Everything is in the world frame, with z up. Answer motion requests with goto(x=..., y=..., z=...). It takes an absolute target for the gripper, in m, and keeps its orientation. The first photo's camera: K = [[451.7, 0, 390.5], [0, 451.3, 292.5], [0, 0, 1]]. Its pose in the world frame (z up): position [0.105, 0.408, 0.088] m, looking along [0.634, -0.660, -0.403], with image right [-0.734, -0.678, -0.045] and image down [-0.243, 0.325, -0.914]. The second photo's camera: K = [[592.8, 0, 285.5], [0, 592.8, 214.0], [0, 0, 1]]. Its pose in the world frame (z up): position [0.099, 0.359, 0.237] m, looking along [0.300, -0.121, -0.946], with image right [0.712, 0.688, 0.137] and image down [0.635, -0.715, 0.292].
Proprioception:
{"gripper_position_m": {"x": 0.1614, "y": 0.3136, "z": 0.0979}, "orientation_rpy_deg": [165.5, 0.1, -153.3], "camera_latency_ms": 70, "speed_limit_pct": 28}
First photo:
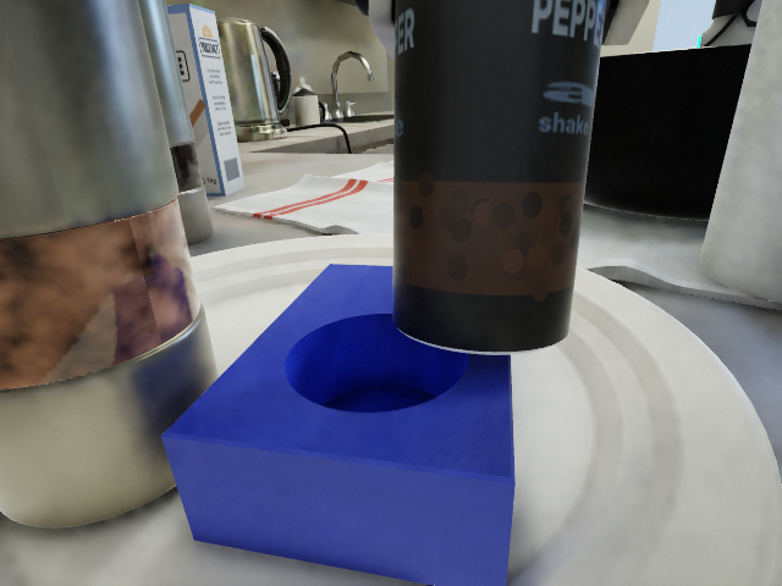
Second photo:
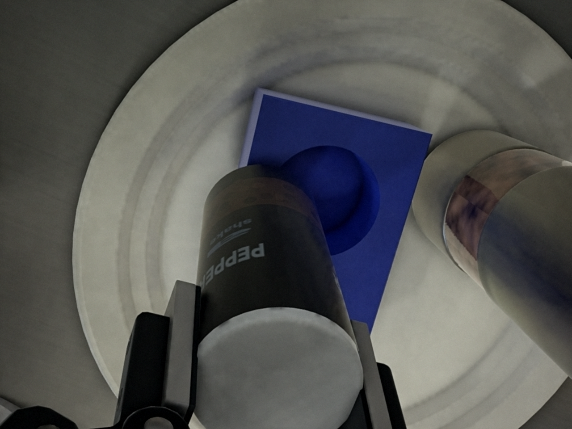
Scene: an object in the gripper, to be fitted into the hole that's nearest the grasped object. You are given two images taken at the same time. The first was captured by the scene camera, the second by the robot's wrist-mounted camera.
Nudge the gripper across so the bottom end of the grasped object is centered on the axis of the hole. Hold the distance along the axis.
goto(x=0.1769, y=0.3320, z=0.0979)

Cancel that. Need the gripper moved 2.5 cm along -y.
goto(x=0.1614, y=0.2886, z=0.0979)
